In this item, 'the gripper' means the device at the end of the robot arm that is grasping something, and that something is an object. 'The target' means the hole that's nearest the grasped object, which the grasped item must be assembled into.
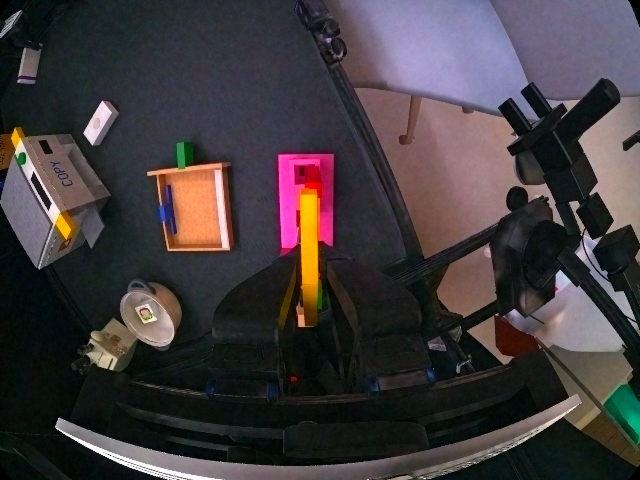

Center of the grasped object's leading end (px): (311, 172)
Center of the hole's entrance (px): (304, 174)
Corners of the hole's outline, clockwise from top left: (294, 164), (314, 164), (314, 184), (294, 184)
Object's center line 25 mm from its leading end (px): (312, 179)
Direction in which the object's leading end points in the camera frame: [-0.05, -0.49, 0.87]
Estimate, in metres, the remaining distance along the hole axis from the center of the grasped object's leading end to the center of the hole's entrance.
Unclear when looking along the axis: probably 0.000 to 0.016 m. A side view would help.
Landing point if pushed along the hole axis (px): (311, 172)
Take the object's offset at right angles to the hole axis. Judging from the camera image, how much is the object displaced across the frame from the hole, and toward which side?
8 mm toward the right
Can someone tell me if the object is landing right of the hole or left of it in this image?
It's landing right of it.
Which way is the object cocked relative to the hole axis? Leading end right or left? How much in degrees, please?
1° left
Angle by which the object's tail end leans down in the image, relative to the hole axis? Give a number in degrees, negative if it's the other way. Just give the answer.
+11
